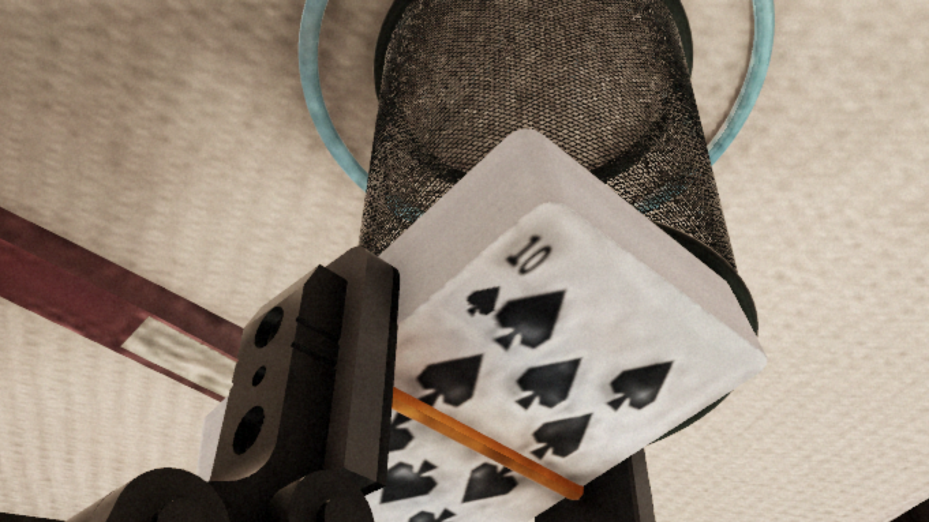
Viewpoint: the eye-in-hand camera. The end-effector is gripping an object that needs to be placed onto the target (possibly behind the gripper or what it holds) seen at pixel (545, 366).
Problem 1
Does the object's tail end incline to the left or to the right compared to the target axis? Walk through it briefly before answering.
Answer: Leading end at (461,355)
20 mm back along its center line: (476,445)
If it were straight, that would be at (460,454)
The difference has a component of 16.8 px to the right
At about 6.08 px/mm, that's 16.8 / 6.08 = 2.8 mm
Its tail end leans asin(2.8 / 20) = 8° that way, so its leading end points to the left
Answer: Right

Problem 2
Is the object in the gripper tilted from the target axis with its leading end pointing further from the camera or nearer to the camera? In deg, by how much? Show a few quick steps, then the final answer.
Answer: Leading end at (461,355)
20 mm back along its center line: (476,445)
If it were straight, that would be at (460,454)
The difference has a component of 6.2 px nearer to the camera
At about 3.05 px/mm, that's 6.2 / 3.05 = 2.0 mm
Its tail end leans asin(2.0 / 20) = 6° that way, so its leading end points further from the camera
Answer: Further, 6°

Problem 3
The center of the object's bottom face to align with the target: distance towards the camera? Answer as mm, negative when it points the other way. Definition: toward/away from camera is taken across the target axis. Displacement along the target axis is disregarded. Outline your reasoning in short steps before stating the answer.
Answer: Leading end at (461,355), target at (545,366)
Gap along the axis ≈ 9.3 mm
Pushed straight on, it lands at (461,315)
Its miss has a component of 52.8 px nearer to the camera
Scale that way ≈ 3.06 px/mm
Offset = 52.8 / 3.06 = 17.3 mm
Answer: -17.3
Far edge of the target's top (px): (542,466)
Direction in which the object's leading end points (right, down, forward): [-0.14, -0.68, 0.72]
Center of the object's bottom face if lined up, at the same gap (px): (548,404)
